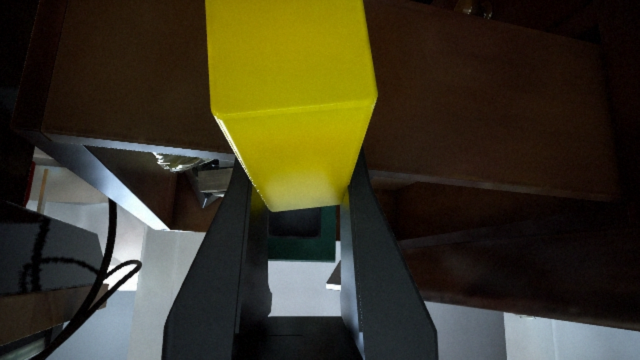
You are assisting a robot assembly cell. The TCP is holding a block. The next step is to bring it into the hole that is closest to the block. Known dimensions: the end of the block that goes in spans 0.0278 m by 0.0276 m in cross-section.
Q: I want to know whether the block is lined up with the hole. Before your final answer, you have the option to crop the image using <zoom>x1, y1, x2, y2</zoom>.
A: <zoom>140, 0, 470, 330</zoom>
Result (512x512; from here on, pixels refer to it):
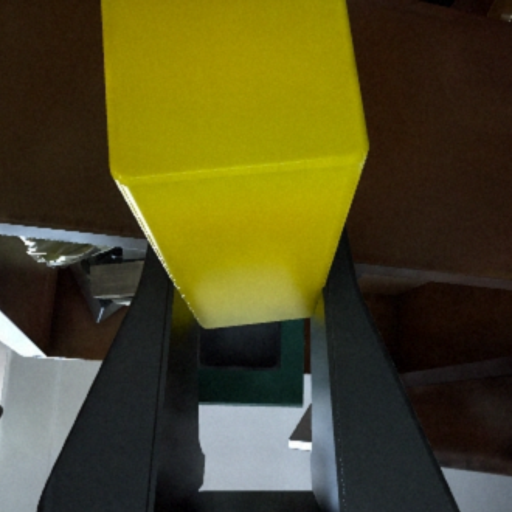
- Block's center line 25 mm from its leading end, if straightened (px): (241, 234)
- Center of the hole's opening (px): (239, 327)
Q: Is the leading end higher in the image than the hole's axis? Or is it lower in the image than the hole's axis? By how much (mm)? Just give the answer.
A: Higher, 0.6 mm
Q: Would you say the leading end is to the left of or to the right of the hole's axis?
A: Right
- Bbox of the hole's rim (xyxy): [198, 288, 279, 367]
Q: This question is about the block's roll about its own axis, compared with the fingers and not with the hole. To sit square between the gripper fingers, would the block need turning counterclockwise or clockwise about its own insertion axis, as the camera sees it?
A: Clockwise
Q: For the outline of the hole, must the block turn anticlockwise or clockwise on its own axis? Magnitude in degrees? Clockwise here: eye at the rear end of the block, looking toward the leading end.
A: Clockwise, 8 degrees
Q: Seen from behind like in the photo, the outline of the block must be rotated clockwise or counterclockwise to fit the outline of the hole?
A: clockwise
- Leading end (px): (252, 266)
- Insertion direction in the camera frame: [0.04, 0.23, 0.97]
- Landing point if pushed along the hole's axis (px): (271, 325)
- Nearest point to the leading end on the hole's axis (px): (202, 269)
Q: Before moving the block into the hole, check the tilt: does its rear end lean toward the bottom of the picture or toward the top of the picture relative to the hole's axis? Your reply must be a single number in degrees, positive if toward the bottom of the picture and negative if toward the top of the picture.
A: -1
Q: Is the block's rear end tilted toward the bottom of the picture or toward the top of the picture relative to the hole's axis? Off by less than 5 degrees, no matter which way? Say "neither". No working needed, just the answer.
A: neither
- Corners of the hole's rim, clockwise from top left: (202, 288), (279, 290), (277, 367), (198, 366)
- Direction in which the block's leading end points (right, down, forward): [-0.02, 0.25, 0.97]
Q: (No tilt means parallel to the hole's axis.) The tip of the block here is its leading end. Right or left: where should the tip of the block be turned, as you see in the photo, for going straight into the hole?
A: right
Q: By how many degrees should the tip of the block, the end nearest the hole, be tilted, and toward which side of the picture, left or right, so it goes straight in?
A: 3° to the right
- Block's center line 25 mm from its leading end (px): (249, 232)
